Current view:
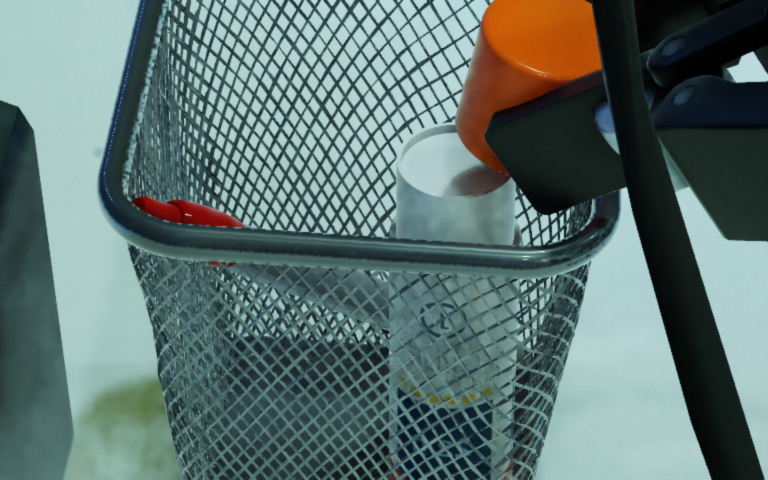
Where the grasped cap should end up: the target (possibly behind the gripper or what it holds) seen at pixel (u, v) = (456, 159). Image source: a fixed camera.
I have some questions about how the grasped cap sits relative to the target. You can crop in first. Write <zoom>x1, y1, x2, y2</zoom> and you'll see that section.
<zoom>260, 0, 730, 470</zoom>
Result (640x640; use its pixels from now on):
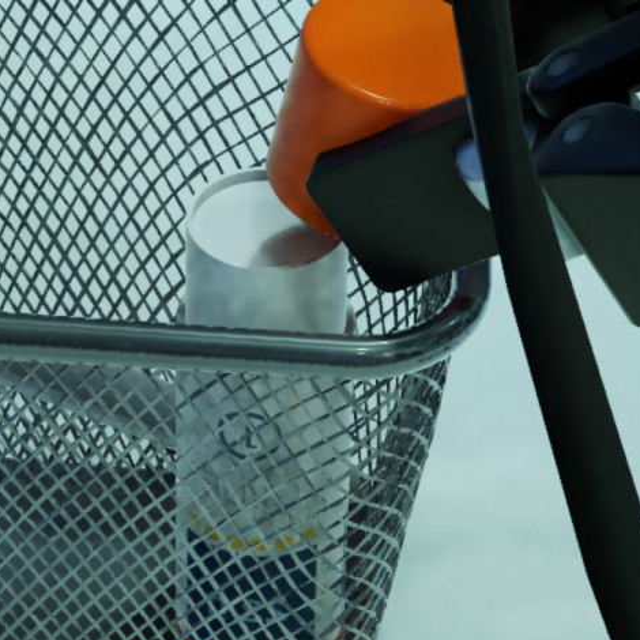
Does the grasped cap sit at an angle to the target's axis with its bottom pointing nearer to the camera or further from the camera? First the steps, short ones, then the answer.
If it were straight, the grasped cap would be seen about 51° from end-on
It's seen about 50° from end-on
Its upper end leans 51 - 50 = 1° nearer to the camera, so its bottom points further from the camera
Answer: Further
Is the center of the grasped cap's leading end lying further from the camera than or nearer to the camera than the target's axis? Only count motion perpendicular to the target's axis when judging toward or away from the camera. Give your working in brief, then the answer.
Bottom at [360, 180], target at [267, 217]
Gap along the axis ≈ 13.2 mm
Pushed straight on, it lands at [356, 251]
Its miss has a component of 31.1 px nearer to the camera
Scale that way ≈ 4.49 px/mm
Offset = 31.1 / 4.49 = 6.9 mm
Answer: Nearer
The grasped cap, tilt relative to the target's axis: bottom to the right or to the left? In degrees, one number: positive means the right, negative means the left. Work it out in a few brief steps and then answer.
Bottom at [360, 180]
20 mm back along its center line: [390, 72]
If it were straight, that would be at [365, 66]
The difference has a component of 25.5 px to the right
At about 7.32 px/mm, that's 25.5 / 7.32 = 3.5 mm
Its upper end leans asin(3.5 / 20) = 10° that way, so its bottom points to the left
Answer: -10
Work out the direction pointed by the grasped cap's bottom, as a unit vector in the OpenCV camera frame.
[-0.18, 0.71, 0.68]
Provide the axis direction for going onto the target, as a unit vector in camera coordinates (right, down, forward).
[0.00, 0.75, 0.66]
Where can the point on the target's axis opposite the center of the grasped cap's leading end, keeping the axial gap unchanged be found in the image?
[269, 146]
